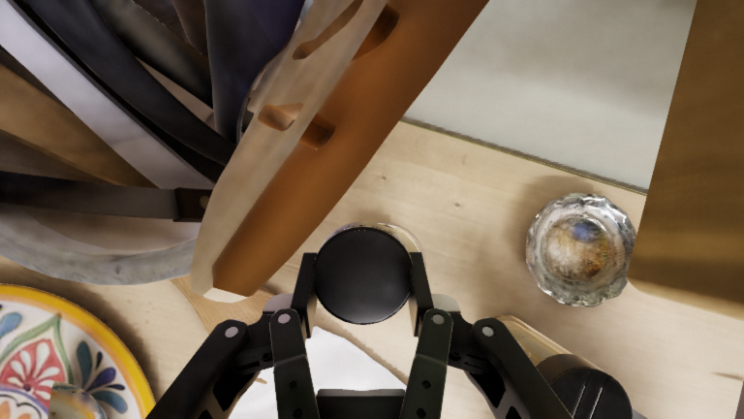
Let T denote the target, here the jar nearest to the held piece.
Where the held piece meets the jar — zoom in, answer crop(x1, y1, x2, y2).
crop(220, 140, 450, 370)
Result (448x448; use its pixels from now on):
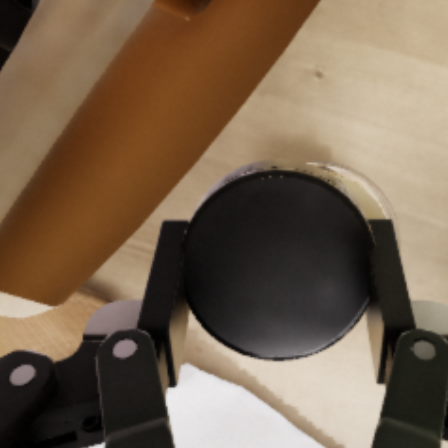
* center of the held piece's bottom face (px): [279, 251]
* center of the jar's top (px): [321, 245]
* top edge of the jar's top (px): [321, 165]
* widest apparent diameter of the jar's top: 161 px
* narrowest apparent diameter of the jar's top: 156 px
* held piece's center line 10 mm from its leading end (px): [278, 264]
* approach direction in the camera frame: [-0.03, 0.03, 1.00]

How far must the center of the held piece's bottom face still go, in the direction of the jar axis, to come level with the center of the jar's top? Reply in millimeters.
Unclear from nearly end-on: probably 0 to 19 mm. A side view would settle it.
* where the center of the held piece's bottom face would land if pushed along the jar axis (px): [278, 246]

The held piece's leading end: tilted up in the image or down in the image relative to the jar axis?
up

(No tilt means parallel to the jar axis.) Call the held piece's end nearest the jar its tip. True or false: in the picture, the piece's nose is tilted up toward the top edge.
True

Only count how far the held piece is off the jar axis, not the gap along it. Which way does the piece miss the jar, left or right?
left

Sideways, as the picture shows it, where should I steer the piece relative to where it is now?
Further right
